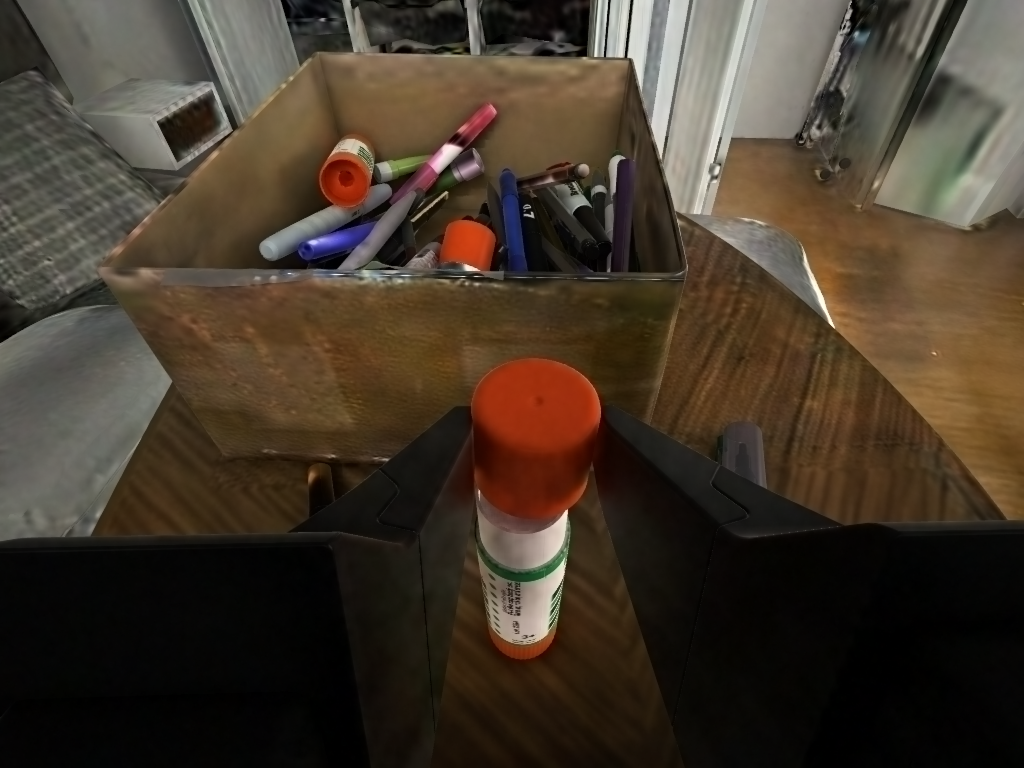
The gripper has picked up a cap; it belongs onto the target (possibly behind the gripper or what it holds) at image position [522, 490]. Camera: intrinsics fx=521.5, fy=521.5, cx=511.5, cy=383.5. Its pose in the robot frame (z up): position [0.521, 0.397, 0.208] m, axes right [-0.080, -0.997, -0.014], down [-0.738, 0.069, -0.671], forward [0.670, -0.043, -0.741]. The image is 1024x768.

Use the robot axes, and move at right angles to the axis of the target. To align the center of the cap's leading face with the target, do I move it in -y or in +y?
+y

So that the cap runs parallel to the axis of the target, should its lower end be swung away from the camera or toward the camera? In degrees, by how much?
Away, 1 deg

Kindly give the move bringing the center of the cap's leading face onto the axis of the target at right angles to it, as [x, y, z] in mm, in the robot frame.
[0.6, 1.9, 0.0]

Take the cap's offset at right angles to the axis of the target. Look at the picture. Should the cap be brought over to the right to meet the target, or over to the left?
left

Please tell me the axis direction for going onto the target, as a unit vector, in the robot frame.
[0.00, 0.00, -1.00]
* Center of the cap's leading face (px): (531, 468)
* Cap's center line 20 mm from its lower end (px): (535, 410)
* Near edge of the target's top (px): (521, 534)
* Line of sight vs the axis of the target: 31 deg
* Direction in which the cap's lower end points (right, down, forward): [-0.02, 0.69, 0.73]
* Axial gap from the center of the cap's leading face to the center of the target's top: 10.3 mm
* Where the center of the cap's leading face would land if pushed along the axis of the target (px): (530, 491)
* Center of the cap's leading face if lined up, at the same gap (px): (522, 466)
